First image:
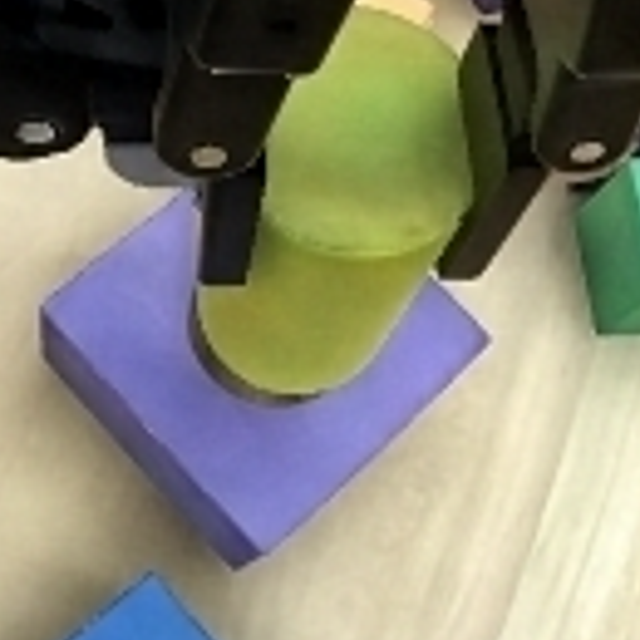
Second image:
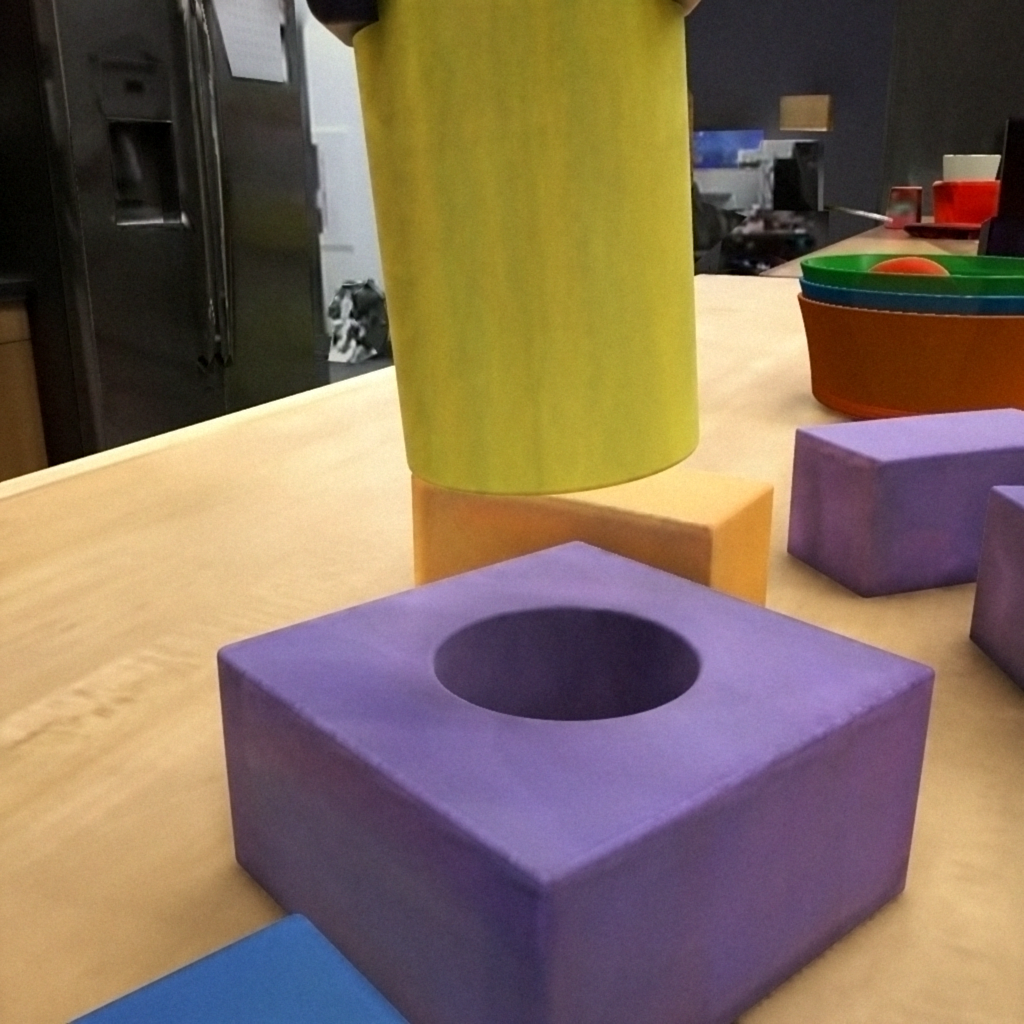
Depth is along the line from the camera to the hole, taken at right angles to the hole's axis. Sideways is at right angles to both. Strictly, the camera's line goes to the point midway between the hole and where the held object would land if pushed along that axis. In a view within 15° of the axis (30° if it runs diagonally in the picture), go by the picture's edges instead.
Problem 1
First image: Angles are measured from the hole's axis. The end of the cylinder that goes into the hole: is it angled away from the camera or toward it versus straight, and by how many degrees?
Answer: Away from the camera, 4°
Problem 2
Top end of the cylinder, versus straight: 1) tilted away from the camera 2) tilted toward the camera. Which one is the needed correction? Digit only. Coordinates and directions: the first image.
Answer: 1
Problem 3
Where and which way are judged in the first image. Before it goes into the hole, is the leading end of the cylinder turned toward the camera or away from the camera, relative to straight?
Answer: away
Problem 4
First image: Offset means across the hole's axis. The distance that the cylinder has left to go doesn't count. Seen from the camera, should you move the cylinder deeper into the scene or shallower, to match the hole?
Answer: Deeper
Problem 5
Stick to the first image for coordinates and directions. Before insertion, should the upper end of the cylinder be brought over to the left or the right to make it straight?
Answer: right
